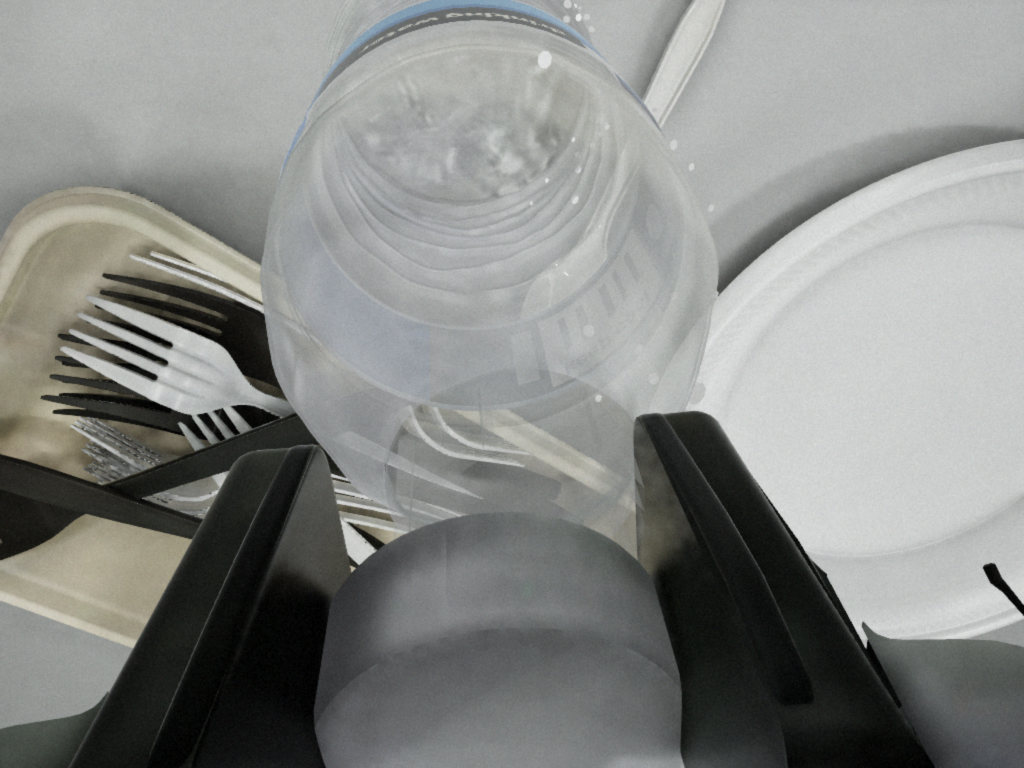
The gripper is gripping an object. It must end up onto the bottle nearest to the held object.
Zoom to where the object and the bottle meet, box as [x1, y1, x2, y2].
[320, 248, 840, 768]
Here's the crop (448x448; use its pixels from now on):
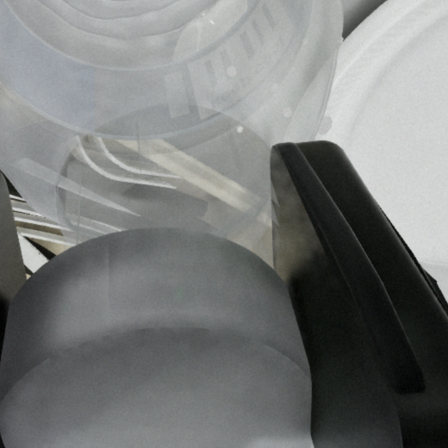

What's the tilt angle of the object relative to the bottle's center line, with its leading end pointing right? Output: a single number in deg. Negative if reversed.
0

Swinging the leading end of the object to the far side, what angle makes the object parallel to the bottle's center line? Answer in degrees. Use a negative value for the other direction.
0

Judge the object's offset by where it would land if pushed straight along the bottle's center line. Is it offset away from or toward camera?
Away

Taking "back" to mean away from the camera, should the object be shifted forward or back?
forward
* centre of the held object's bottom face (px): (150, 331)
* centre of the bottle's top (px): (175, 257)
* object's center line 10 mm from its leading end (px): (157, 420)
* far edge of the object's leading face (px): (161, 417)
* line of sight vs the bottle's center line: 44°
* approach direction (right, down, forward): [-0.09, -0.54, 0.84]
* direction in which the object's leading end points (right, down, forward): [-0.08, -0.55, 0.83]
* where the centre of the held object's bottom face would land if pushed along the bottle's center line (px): (149, 311)
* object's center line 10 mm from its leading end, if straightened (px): (158, 419)
